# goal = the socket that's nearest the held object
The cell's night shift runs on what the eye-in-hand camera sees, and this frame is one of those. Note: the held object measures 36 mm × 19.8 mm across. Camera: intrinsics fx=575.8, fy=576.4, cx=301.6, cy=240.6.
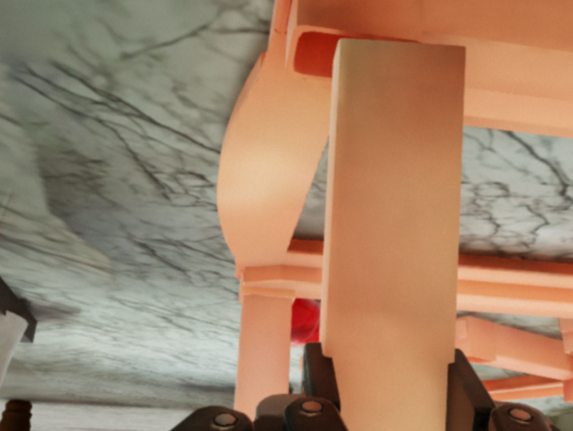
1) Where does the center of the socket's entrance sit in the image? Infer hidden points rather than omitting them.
(351, 59)
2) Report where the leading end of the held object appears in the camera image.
(396, 55)
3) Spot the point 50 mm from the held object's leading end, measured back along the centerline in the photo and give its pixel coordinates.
(389, 225)
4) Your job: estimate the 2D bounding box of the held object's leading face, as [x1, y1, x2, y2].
[332, 37, 468, 71]
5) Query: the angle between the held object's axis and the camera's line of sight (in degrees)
68.6 degrees
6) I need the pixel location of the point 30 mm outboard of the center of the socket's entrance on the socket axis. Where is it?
(352, 139)
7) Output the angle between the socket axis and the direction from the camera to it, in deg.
49.6 degrees
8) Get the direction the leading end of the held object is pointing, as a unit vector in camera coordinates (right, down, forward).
[0.05, -1.00, 0.06]
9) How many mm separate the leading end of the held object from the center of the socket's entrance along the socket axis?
8 mm
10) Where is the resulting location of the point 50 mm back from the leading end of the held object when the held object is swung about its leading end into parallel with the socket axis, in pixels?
(403, 208)
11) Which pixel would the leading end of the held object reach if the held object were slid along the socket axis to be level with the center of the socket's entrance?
(395, 33)
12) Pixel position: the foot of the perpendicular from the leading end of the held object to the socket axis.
(351, 81)
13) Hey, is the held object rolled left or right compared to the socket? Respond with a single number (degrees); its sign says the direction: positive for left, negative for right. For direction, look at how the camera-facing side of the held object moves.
6.0
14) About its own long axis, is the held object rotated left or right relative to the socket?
left
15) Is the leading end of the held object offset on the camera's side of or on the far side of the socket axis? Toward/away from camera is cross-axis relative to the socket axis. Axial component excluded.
camera's side
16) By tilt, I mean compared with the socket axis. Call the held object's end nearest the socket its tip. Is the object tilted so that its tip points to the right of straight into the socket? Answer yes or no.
yes
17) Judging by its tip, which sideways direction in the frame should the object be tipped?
Left
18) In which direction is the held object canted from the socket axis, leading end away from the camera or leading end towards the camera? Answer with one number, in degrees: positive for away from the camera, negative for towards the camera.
-19.2
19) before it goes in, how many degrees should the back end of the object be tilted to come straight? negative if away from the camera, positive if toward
+19.2°
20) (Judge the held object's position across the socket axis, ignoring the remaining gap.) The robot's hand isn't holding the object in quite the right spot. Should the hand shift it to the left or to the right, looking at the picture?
It should shift it to the left.
